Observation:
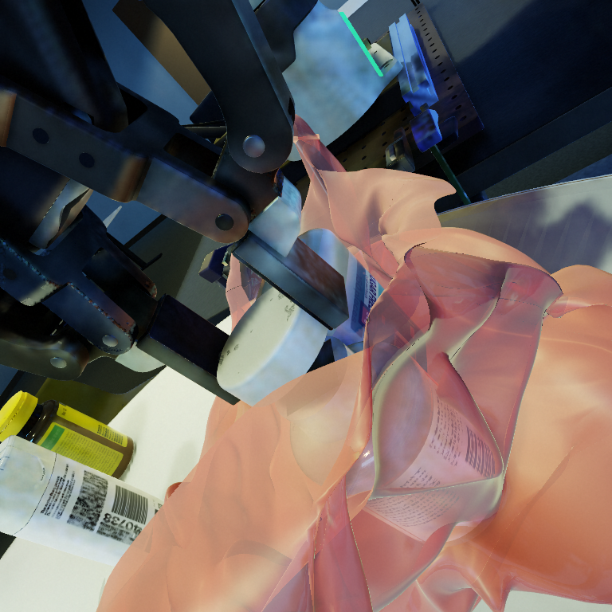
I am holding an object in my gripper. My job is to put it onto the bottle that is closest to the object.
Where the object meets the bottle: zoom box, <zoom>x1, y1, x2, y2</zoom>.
<zoom>170, 230, 390, 450</zoom>
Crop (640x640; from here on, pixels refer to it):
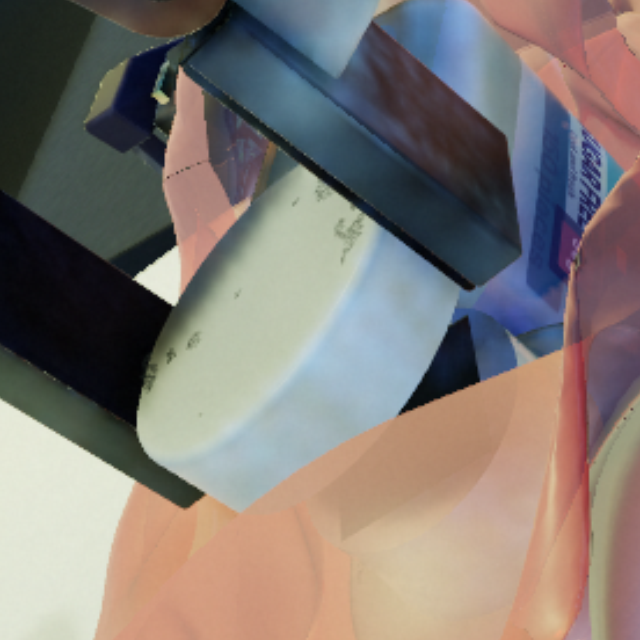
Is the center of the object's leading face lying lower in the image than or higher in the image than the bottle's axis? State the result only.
Higher
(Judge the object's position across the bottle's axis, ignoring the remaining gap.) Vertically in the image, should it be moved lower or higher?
Lower
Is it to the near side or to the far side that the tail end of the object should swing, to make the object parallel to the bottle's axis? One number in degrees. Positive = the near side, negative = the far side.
7
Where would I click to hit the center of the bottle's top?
(406, 424)
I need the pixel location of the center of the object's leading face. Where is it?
(332, 349)
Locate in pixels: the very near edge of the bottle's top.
(479, 481)
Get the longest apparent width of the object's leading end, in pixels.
371
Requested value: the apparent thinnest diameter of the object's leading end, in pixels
160
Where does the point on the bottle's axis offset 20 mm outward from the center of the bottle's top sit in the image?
(284, 331)
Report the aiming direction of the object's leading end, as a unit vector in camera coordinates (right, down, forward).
[0.71, 0.57, 0.41]
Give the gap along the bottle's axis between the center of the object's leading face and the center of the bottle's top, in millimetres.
14
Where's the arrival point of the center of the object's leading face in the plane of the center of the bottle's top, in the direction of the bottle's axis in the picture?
(412, 411)
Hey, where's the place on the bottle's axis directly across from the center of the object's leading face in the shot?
(325, 362)
